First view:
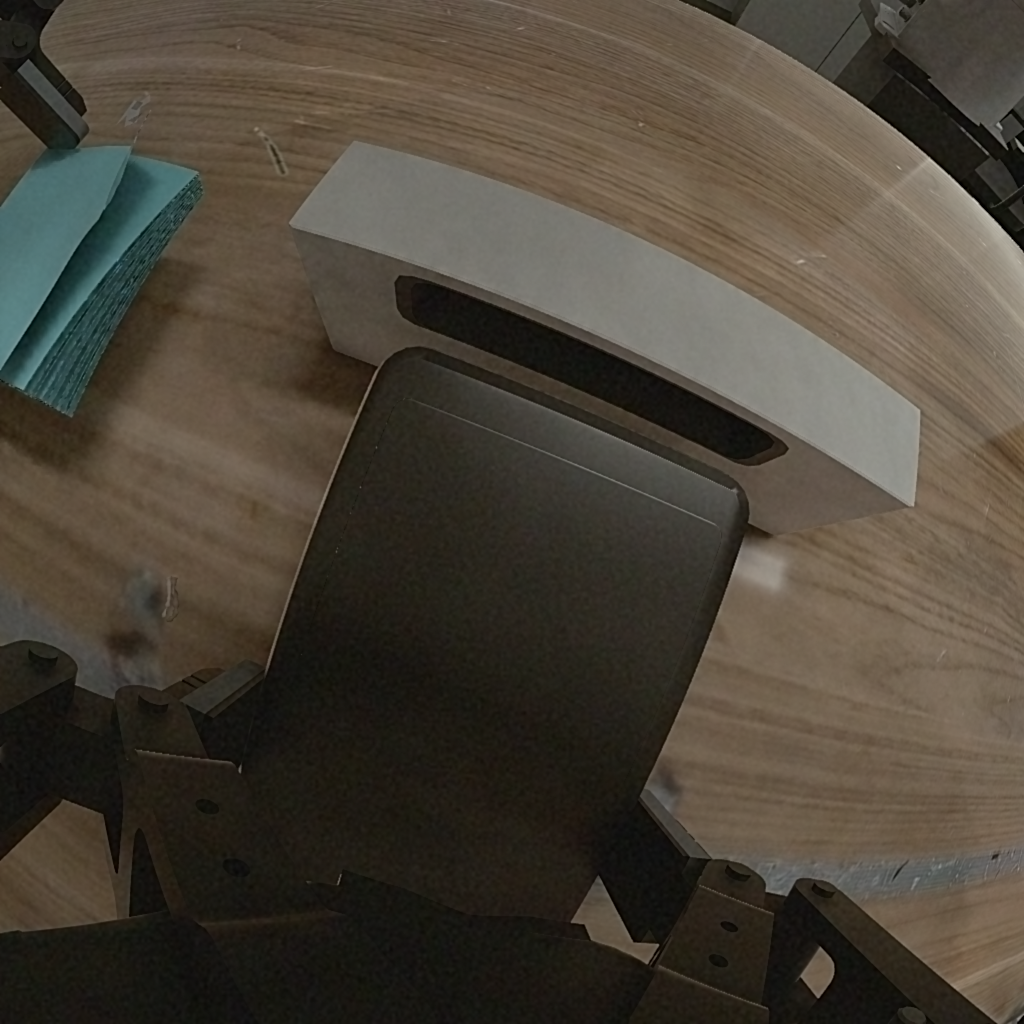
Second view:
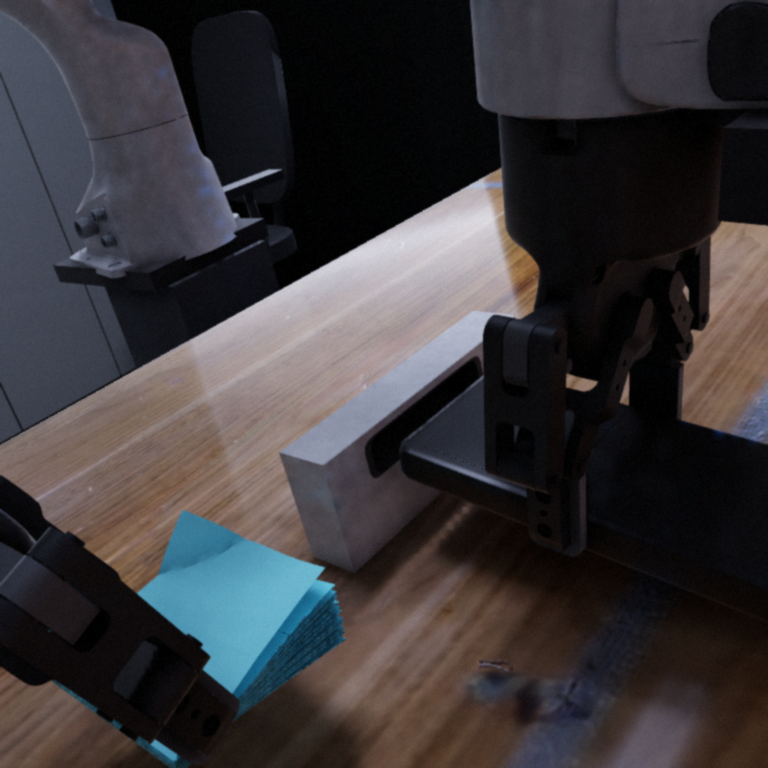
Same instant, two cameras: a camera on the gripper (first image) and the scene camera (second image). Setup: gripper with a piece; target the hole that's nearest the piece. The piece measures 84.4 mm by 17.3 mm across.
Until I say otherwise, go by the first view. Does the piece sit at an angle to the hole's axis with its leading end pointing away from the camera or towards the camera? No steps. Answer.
towards

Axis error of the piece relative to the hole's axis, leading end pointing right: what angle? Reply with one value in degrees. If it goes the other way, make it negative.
1

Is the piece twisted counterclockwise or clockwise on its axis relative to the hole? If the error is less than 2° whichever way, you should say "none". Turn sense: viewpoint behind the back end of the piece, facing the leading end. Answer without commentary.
none
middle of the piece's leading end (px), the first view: (582, 414)
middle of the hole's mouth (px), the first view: (595, 374)
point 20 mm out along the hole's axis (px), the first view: (566, 455)
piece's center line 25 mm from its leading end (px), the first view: (540, 526)
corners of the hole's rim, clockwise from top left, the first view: (410, 276), (783, 442), (738, 462), (412, 322)
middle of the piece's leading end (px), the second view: (445, 416)
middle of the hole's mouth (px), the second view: (429, 413)
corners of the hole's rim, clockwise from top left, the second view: (368, 441), (475, 356), (481, 389), (377, 476)
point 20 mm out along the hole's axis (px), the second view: (461, 420)
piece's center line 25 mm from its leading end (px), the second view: (489, 431)
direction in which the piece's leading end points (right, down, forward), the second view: [-0.77, -0.25, 0.58]
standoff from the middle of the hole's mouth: 10.1 mm
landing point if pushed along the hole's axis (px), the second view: (429, 413)
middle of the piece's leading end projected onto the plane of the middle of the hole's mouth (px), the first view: (596, 374)
